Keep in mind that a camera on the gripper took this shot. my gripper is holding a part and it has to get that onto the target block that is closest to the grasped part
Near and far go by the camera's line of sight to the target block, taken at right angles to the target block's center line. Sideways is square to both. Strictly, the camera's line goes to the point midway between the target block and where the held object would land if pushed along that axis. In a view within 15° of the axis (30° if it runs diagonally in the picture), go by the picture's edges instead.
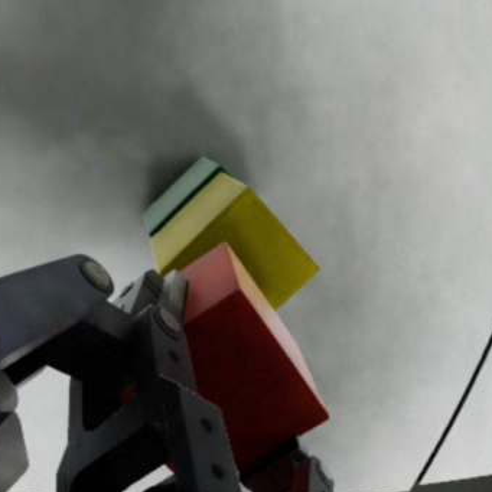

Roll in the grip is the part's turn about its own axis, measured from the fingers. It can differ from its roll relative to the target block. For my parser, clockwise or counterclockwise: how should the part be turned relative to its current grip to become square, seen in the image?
counterclockwise

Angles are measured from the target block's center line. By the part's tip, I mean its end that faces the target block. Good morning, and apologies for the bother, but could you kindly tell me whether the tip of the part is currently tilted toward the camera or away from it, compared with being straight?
Away

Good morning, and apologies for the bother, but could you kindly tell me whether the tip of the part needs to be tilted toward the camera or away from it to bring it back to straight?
Toward

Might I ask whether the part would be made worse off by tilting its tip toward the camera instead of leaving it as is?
No

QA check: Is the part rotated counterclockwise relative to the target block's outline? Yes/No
No

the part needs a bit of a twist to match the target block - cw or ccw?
ccw

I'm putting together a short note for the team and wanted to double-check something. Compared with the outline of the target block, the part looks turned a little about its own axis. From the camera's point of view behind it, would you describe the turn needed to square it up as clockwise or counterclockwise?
Counterclockwise

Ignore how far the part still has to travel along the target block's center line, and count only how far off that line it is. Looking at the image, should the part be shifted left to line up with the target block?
No

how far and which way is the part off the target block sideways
23.8 mm left

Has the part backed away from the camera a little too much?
Yes

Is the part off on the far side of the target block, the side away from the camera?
Yes

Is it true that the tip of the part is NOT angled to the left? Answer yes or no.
yes

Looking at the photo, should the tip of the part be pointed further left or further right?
It should be pointed further left.
